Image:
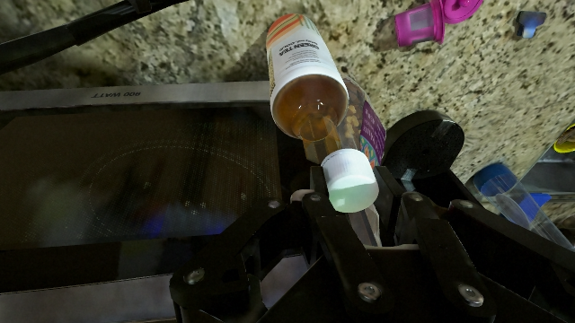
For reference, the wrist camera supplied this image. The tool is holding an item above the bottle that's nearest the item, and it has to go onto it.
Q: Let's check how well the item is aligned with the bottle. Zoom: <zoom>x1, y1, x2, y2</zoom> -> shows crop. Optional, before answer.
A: <zoom>290, 100, 390, 200</zoom>
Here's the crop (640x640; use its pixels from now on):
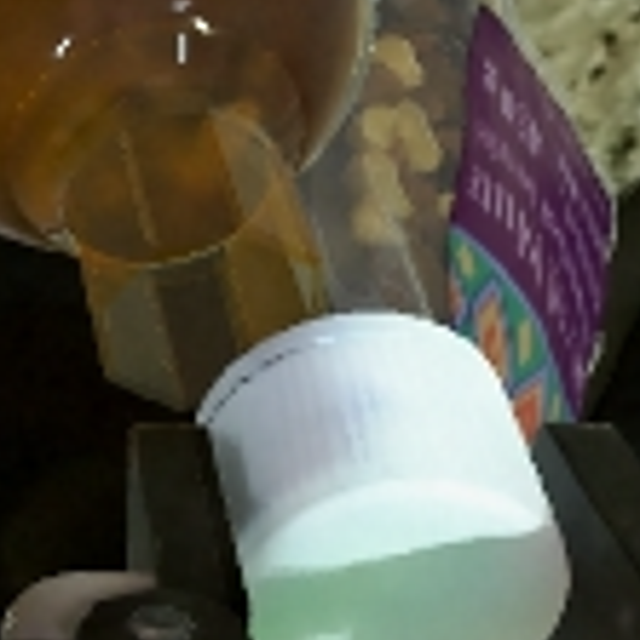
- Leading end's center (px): x=347, y=436
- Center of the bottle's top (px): x=211, y=321
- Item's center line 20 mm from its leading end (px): x=376, y=582
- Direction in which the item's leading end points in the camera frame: [0.03, -0.64, 0.77]
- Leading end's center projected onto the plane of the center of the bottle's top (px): x=306, y=320
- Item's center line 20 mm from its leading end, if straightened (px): x=401, y=589
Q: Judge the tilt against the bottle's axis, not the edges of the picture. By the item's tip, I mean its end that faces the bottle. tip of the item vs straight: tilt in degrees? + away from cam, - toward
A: +5°
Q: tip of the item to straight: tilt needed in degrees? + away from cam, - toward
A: -5°
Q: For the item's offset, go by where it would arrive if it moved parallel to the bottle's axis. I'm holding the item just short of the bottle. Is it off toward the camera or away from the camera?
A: It's off away from the camera.
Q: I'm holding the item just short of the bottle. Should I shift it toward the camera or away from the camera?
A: I should shift it toward the camera.
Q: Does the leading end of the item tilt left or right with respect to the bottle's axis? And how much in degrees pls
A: Right, 6 degrees
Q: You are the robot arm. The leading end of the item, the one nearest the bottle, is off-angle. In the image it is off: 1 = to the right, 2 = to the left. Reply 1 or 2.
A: 1
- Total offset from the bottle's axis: 10.1 mm
